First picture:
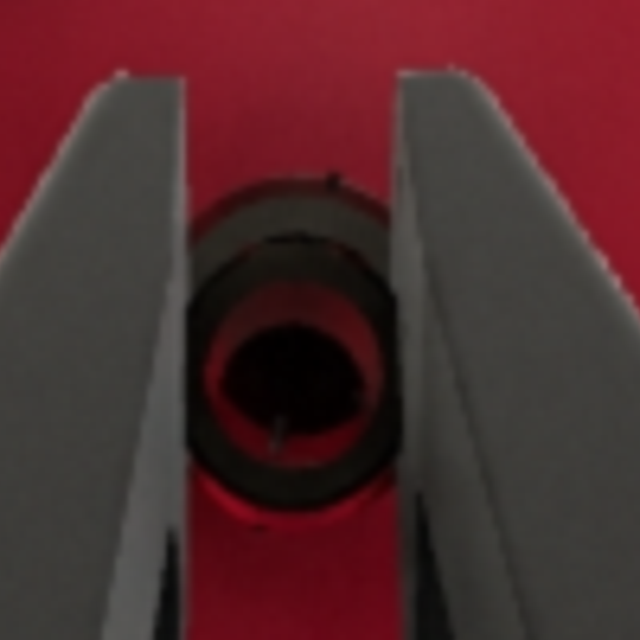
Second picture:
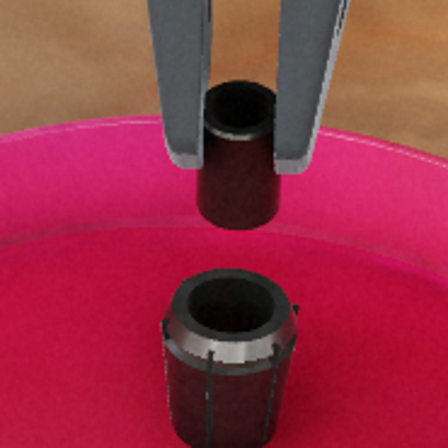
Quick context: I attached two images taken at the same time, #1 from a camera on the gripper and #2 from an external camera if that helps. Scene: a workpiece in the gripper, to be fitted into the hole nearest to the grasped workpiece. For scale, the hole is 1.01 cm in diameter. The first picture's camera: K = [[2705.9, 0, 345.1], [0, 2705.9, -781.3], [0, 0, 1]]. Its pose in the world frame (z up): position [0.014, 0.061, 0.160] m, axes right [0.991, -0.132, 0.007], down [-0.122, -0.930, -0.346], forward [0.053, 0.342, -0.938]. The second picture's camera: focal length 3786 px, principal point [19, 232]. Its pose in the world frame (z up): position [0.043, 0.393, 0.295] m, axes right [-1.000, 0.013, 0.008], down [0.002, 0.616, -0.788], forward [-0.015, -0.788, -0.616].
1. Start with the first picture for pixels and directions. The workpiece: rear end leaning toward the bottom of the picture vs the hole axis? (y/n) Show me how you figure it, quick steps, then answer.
Leading end at [291, 405]
10 mm back along its center line: [293, 384]
If it were straight, that would be at [288, 422]
The difference has a component of 37.3 px toward the top of the picture
At about 27.76 px/mm, that's 37.3 / 27.76 = 1.3 mm
Its rear end leans asin(1.3 / 10) = 7° that way, so its leading end points toward the bottom of the picture
Answer: No
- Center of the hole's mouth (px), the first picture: [298, 348]
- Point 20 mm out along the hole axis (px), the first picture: [293, 370]
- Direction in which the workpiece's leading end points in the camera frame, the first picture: [-0.02, 0.47, 0.88]
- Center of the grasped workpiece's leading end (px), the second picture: [238, 203]
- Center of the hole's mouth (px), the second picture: [230, 305]
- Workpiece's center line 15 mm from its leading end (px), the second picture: [240, 107]
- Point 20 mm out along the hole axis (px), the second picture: [238, 166]
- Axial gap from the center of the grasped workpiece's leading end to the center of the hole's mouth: 13.5 mm
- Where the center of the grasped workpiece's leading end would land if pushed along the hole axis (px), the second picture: [233, 295]
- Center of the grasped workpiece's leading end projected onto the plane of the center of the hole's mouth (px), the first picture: [294, 387]
